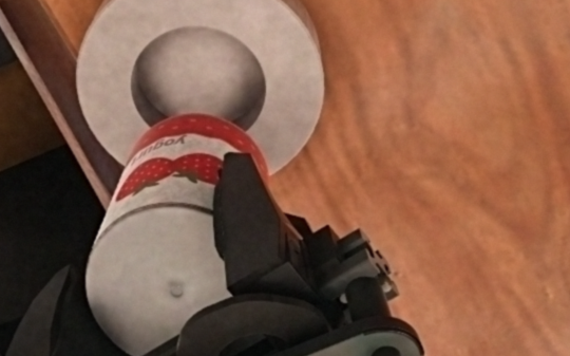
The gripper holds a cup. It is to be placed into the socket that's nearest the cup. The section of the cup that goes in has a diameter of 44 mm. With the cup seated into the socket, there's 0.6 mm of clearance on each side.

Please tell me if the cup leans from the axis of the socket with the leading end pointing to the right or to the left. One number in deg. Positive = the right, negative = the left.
1.1

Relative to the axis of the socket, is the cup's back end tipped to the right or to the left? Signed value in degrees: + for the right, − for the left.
-1.1

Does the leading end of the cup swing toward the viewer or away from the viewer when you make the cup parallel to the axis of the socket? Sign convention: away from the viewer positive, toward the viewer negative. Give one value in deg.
-7.4

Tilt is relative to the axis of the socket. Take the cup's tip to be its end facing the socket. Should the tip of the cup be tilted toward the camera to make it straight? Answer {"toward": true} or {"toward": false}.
{"toward": true}

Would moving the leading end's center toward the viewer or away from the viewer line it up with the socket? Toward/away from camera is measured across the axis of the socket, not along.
Toward

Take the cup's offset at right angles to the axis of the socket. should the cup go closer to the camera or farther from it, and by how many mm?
closer to the camera, 14.5 mm
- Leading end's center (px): (197, 178)
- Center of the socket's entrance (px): (197, 88)
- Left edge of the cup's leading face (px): (128, 166)
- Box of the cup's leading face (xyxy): [127, 112, 268, 242]
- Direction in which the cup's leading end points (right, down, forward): [0.13, -0.28, 0.95]
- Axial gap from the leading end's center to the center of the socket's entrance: 31.2 mm
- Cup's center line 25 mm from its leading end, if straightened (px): (190, 228)
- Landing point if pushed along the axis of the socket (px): (204, 128)
